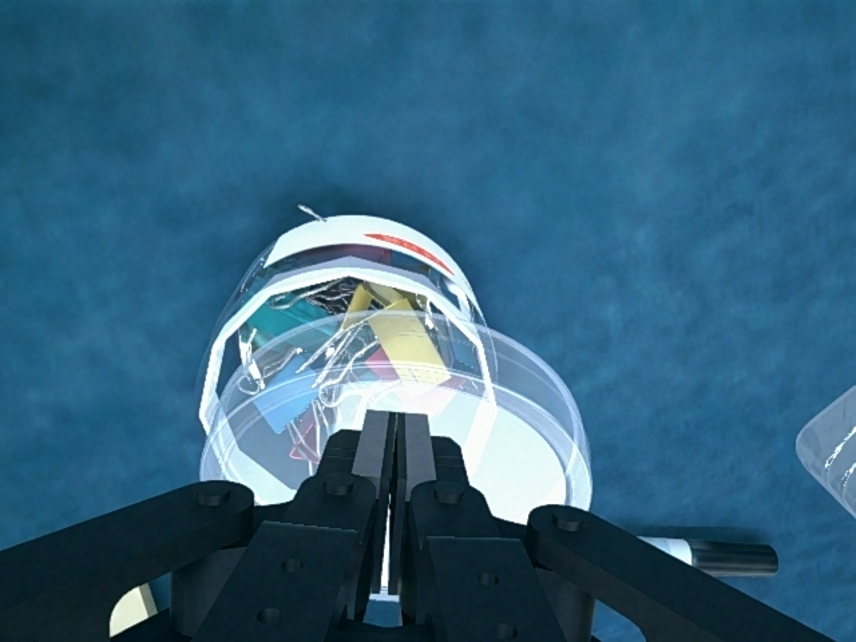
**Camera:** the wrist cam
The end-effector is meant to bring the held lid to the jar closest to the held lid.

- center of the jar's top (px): (350, 413)
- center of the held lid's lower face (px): (399, 448)
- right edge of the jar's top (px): (496, 412)
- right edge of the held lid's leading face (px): (579, 458)
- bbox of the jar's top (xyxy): [203, 275, 494, 531]
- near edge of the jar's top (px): (349, 271)
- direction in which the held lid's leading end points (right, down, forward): [0.02, -0.64, 0.77]
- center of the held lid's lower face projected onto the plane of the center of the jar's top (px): (397, 406)
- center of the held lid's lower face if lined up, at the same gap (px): (347, 455)

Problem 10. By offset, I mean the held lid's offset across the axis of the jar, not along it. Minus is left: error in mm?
14.6 mm

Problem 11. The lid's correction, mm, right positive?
-14.6 mm

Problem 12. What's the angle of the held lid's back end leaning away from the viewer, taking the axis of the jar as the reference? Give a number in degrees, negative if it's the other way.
18.4

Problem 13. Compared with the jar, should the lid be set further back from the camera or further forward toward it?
Further back

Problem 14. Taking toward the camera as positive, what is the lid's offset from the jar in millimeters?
2.1 mm

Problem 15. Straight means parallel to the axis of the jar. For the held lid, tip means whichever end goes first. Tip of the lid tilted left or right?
Right

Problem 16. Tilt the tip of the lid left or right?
Left
